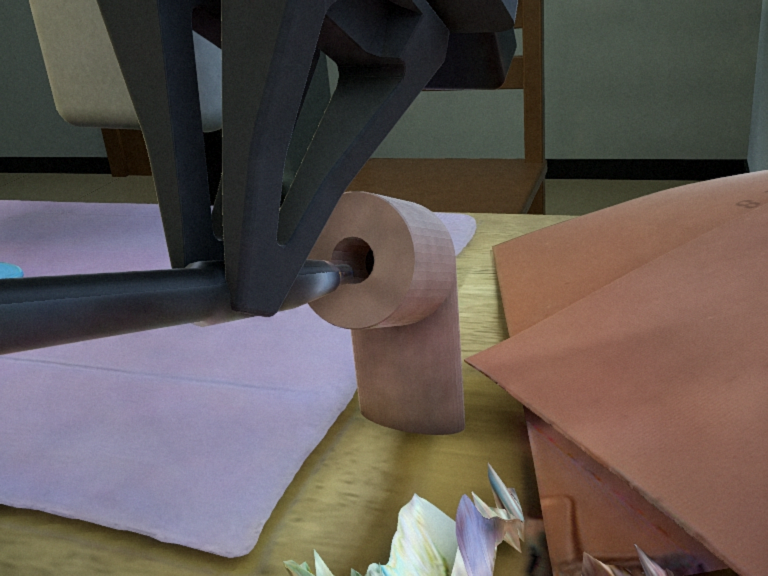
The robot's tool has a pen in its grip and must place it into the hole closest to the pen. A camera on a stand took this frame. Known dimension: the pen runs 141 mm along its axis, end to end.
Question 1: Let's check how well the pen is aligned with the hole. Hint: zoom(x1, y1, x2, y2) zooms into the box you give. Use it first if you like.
zoom(290, 210, 410, 330)
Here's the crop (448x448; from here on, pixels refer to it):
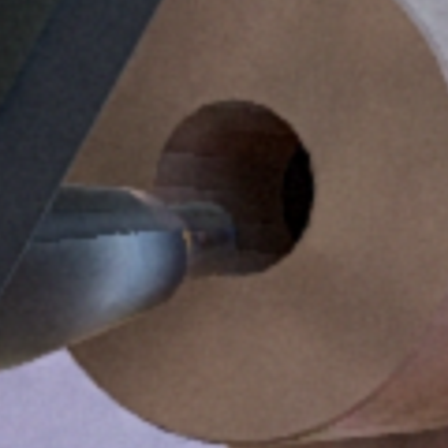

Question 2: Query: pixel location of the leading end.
(204, 239)

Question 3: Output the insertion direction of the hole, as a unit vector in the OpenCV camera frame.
[0.44, 0.00, 0.90]

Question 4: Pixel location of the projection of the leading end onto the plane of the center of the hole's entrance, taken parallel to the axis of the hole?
(220, 239)

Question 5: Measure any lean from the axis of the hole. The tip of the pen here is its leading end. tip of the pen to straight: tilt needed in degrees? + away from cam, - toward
-3°

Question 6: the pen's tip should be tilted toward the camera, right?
yes

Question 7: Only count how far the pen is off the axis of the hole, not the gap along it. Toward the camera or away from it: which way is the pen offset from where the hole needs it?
Away

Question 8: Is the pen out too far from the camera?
Yes

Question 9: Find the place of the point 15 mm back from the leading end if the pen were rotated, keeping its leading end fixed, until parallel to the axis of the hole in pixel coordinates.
(97, 236)

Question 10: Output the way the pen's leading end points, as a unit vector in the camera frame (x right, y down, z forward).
[0.40, -0.07, 0.91]

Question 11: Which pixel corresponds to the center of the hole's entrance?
(233, 187)
